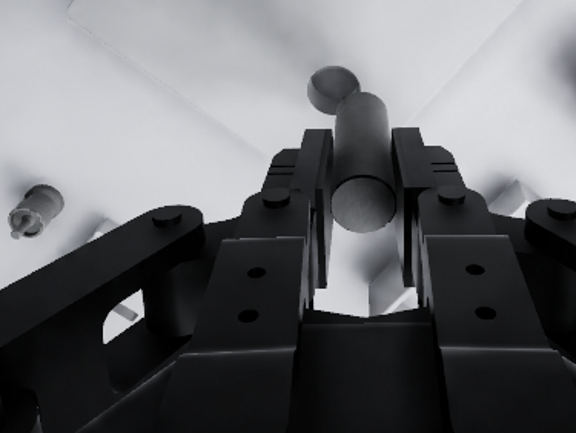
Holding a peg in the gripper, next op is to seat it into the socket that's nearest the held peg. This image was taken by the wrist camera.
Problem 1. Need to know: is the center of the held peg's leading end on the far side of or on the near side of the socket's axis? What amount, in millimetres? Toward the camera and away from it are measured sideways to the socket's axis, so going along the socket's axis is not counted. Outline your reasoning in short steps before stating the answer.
Leading end at (361, 114), socket at (333, 90)
Gap along the axis ≈ 10.3 mm
Pushed straight in, it lands at (361, 101)
Its miss has a component of 8.9 px to the far side
Scale that way ≈ 2.92 px/mm
Offset = 8.9 / 2.92 = 3.0 mm
Final answer: Far side, 3.0 mm
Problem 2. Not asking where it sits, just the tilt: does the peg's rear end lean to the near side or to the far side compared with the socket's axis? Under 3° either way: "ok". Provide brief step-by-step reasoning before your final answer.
If it were straight, the peg would be seen about 25° from end-on
It's seen about 25° from end-on
Its rear end leans 25 - 25 = 0°
Final answer: ok
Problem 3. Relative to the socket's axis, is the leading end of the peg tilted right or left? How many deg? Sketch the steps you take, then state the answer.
Leading end at (361, 114)
30 mm back along its center line: (362, 164)
If it were straight, that would be at (361, 163)
The difference has a component of 0.9 px right
At about 3.9 px/mm, that's 0.9 / 3.9 = 0.2 mm
Its rear end leans asin(0.2 / 30) = 0° that way
Final answer: 0°
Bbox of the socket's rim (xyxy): [306, 65, 360, 115]
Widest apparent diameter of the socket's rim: 53 px
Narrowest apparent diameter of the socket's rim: 49 px
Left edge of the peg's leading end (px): (336, 113)
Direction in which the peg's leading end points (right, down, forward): [0.01, -0.35, 0.94]
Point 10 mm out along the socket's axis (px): (332, 103)
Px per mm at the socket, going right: 3.2
